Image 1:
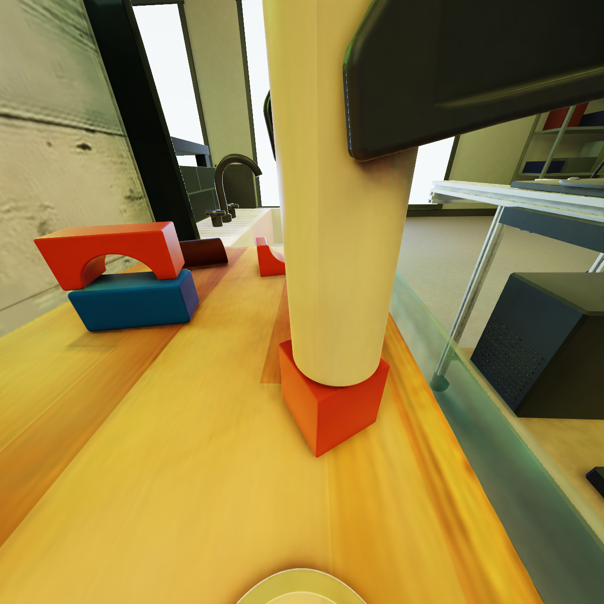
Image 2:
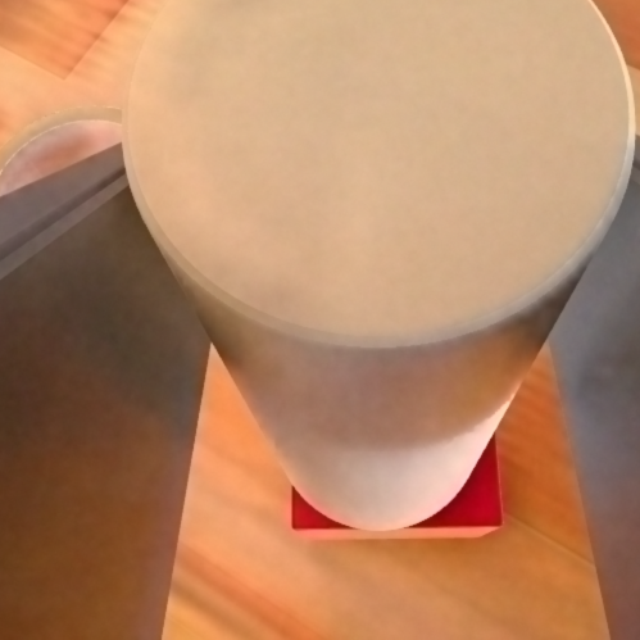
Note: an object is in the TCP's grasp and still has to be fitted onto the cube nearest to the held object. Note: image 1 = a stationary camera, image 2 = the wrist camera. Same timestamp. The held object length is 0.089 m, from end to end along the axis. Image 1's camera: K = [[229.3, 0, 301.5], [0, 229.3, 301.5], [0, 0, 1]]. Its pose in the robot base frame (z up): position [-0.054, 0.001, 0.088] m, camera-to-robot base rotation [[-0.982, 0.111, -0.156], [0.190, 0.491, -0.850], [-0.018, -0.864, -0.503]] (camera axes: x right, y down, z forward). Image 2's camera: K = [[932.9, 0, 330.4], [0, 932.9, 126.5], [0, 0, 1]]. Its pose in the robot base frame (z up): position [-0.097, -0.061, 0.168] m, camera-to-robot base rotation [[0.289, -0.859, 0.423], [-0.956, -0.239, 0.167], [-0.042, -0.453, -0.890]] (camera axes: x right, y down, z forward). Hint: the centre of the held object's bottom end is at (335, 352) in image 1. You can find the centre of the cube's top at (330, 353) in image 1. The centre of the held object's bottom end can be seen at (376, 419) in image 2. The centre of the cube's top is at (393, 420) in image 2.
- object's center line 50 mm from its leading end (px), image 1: (342, 189)
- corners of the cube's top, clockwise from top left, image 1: (277, 342), (338, 321), (391, 364), (318, 401)
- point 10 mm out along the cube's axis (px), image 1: (332, 330)
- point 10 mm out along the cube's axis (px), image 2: (394, 407)
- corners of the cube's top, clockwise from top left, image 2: (291, 324), (487, 319), (505, 527), (289, 531)
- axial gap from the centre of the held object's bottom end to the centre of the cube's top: 2 mm
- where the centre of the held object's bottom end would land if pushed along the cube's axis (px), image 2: (376, 421)
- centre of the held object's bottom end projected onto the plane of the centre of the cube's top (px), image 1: (334, 356)
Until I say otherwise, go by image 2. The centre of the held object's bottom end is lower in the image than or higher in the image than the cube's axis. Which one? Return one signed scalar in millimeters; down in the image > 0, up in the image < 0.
0
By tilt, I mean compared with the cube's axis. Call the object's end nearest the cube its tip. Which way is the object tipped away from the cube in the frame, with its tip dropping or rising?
dropping
